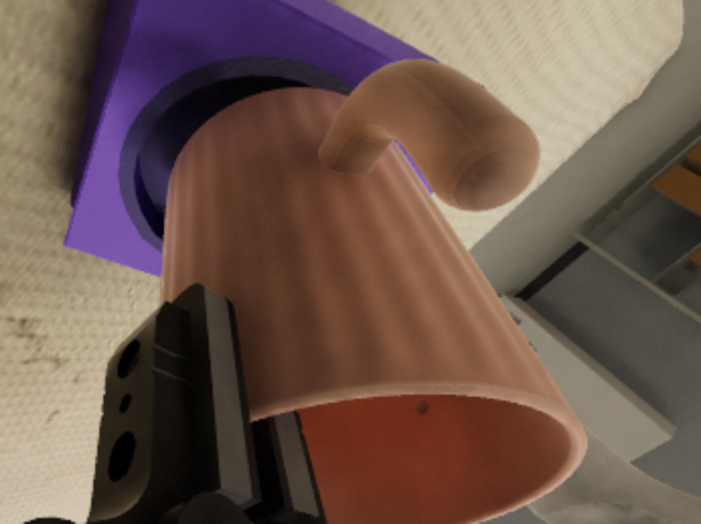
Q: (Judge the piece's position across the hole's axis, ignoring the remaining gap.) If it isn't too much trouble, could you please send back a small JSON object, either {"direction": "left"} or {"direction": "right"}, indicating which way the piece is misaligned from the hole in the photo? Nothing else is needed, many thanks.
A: {"direction": "right"}
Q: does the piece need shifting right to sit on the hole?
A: no
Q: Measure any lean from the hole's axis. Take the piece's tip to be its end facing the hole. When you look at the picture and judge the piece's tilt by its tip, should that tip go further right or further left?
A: The tip should go further right.
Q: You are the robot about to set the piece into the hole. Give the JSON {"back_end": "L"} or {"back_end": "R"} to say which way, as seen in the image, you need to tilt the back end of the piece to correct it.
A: {"back_end": "L"}
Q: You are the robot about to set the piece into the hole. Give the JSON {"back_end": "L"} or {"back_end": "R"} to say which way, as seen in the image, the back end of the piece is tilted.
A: {"back_end": "R"}
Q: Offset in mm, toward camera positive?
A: 1 mm
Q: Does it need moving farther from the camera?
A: Yes.
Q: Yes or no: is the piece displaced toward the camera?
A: Yes
